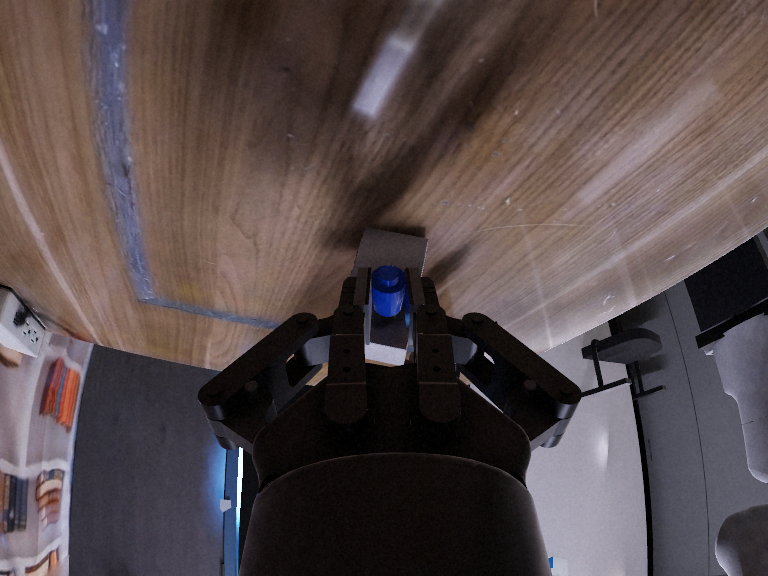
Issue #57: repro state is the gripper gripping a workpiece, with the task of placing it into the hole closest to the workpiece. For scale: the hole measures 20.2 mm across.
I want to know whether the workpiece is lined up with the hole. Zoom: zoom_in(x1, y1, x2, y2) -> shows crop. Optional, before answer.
zoom_in(340, 270, 440, 370)
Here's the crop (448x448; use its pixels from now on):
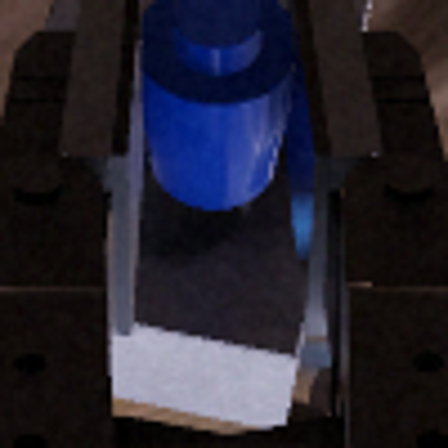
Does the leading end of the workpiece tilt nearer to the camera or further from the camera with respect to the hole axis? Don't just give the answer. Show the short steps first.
If it were straight, the workpiece would be seen about 26° from end-on
It's seen about 34° from end-on
Its rear end leans 34 - 26 = 8° further from the camera, so its leading end points nearer to the camera
Answer: nearer
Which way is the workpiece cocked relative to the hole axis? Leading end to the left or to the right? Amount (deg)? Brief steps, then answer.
Leading end at (213, 157)
20 mm back along its center line: (216, 59)
If it were straight, that would be at (217, 78)
The difference has a component of 1.0 px to the left
At about 8.92 px/mm, that's 1.0 / 8.92 = 0.1 mm
Its rear end leans asin(0.1 / 20) = 0° that way
Answer: 0°
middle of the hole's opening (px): (171, 182)
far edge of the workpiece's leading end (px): (214, 106)
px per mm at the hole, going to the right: 8.1
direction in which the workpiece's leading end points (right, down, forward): [-0.01, 0.59, 0.81]
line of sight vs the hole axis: 25°
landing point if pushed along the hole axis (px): (213, 169)
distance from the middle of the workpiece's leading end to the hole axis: 5.4 mm
